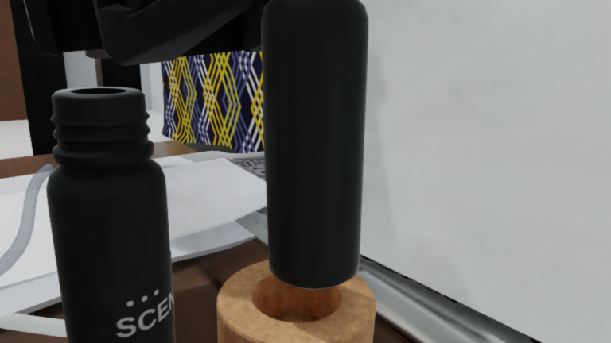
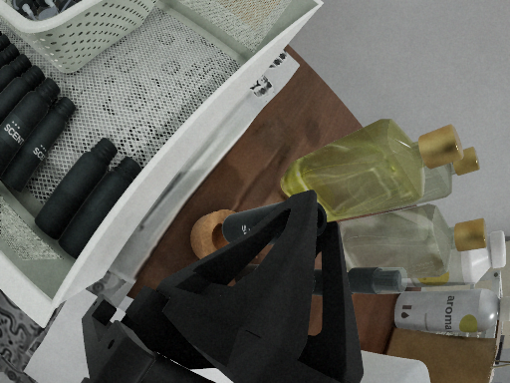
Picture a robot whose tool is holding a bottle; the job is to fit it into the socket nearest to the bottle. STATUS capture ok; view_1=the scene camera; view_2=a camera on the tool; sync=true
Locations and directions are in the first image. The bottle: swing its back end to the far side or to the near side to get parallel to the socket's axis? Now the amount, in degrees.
far side, 1°
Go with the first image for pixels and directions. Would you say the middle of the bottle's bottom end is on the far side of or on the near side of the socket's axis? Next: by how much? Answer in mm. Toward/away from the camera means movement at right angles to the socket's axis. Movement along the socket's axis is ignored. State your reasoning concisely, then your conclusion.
The first image: leading end at (314, 267), socket at (296, 294)
The second image: leading end at (235, 229), socket at (226, 237)
Let g be the gap along the axis, d the offset away from the first image's camera, and s the offset to the right in the first image
s ≈ 4.4 mm
In the first image it looks 6.9 mm out along the axis: 0.84 g + 0.54 d - 0.01 s = 6.9
In the second image it looks 7.1 mm out along the axis: 0.42 g - 0.9 d - 0.13 s = 7.1
Solving: g = 10.6 mm, d = -3.6 mm
Answer: near side, 3.6 mm
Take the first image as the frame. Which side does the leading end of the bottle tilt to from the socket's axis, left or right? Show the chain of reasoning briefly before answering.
Leading end at (314, 267)
50 mm back along its center line: (314, 73)
If it were straight, that would be at (322, 73)
The difference has a component of 8.5 px left
At about 4.4 px/mm, that's 8.5 / 4.4 = 1.9 mm
Its back end leans asin(1.9 / 50) = 2° that way, so its leading end points right
Answer: right
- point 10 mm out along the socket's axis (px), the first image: (297, 262)
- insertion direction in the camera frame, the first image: [-0.03, 0.96, 0.29]
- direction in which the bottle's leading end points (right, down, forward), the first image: [0.00, 0.95, 0.31]
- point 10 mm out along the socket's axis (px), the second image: (232, 236)
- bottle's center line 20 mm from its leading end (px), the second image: (249, 227)
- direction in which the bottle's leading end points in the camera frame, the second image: [-0.55, 0.19, 0.82]
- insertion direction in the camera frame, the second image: [-0.52, 0.22, 0.83]
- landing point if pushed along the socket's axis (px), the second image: (229, 230)
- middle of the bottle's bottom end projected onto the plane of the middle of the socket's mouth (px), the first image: (312, 302)
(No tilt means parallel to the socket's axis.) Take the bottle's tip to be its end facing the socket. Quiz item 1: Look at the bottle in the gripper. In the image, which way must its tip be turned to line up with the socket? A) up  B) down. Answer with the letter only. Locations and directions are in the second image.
B
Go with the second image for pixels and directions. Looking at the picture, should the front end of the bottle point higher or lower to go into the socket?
lower
